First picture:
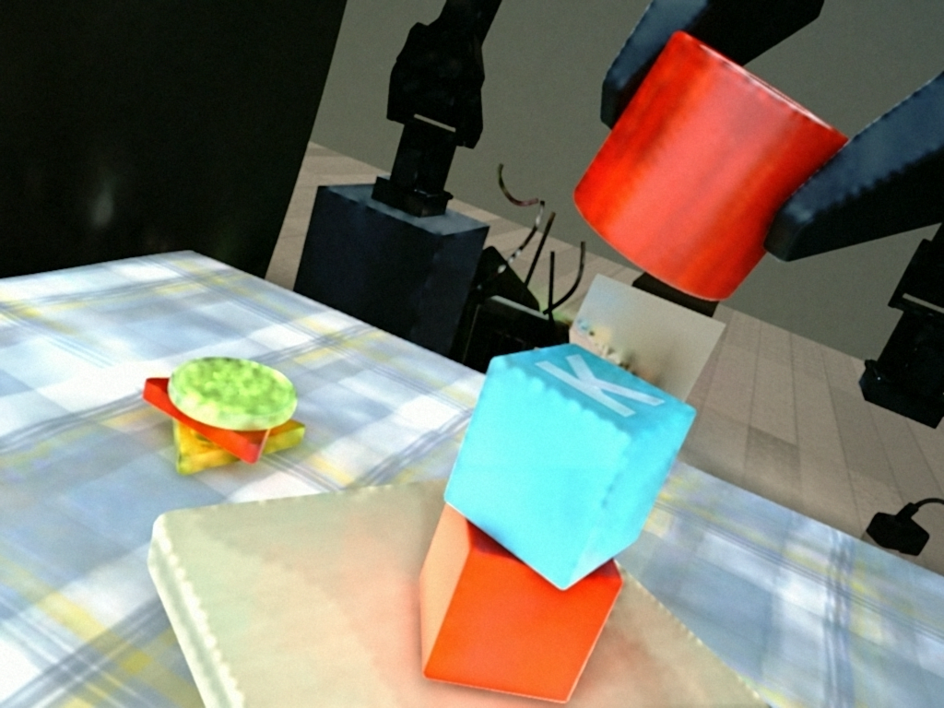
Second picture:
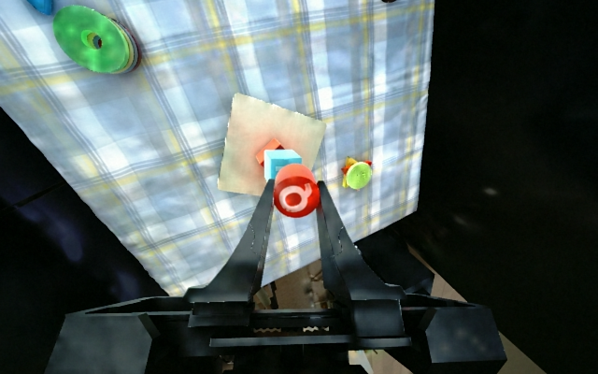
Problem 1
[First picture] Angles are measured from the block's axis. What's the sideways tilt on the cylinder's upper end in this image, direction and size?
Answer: Right, 14°
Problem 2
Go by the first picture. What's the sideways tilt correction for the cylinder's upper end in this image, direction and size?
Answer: Left, 14°
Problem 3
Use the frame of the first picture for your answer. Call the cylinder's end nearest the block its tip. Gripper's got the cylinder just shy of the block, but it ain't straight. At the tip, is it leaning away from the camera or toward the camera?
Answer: Away
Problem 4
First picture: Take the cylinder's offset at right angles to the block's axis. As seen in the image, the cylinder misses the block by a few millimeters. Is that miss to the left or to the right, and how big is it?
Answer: To the left, 1 mm
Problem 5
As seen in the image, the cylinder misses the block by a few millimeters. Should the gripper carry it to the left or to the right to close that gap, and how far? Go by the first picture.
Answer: To the right, 1 mm
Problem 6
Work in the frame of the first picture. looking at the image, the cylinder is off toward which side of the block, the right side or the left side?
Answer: the left side
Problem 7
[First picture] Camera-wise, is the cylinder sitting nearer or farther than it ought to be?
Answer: nearer
